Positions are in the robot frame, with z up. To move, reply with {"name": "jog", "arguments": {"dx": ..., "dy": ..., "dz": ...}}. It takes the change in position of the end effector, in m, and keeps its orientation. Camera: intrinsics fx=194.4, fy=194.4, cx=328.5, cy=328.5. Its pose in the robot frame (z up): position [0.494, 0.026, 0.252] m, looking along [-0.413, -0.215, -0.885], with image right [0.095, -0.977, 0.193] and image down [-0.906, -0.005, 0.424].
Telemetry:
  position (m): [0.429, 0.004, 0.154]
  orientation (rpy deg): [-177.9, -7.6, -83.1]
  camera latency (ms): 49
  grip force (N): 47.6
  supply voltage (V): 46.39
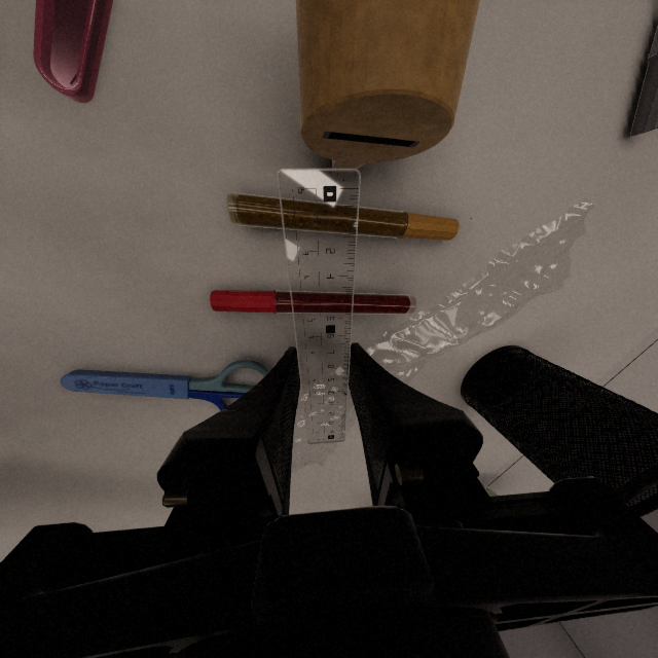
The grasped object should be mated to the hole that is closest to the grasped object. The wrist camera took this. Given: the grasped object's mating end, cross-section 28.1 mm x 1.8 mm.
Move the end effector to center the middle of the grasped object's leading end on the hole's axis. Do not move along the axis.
{"name": "jog", "arguments": {"dx": 0.002, "dy": -0.020, "dz": -0.006}}

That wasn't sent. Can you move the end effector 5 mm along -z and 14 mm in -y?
{"name": "jog", "arguments": {"dx": 0.000, "dy": -0.014, "dz": -0.005}}

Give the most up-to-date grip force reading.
47.6 N
